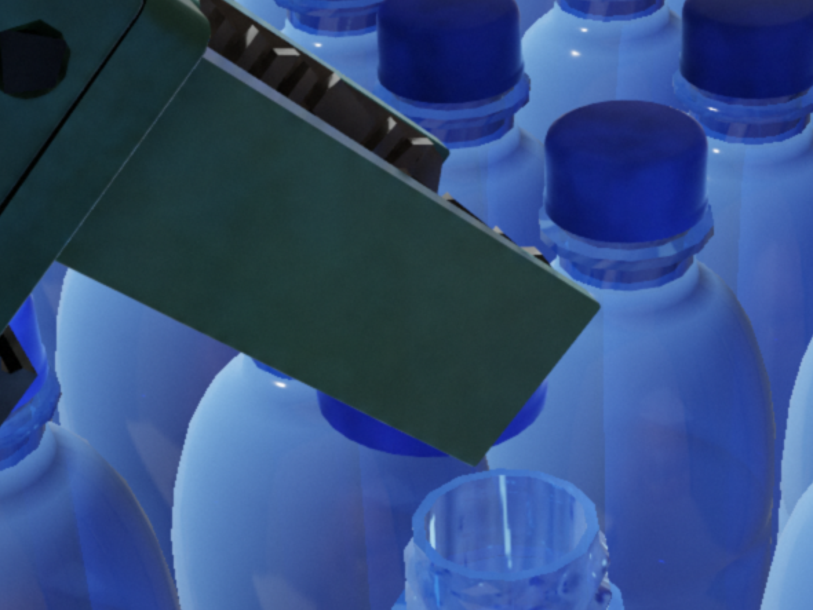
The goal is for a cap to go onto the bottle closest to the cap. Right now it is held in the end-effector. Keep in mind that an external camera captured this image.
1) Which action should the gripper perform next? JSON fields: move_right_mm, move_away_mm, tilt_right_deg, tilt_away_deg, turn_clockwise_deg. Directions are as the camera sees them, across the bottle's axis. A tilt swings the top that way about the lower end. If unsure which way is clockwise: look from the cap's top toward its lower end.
{"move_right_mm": 8.5, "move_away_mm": -6.6, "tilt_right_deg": -1, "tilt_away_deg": 1, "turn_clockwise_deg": 0}
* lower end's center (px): (432, 390)
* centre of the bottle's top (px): (505, 522)
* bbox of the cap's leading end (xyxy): [317, 329, 546, 456]
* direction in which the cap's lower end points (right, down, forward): [-0.02, 0.81, 0.59]
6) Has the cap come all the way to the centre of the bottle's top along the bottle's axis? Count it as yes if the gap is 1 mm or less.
no
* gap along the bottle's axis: 0.0165 m
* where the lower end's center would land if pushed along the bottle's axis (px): (438, 495)
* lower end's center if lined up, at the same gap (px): (501, 416)
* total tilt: 1.4°
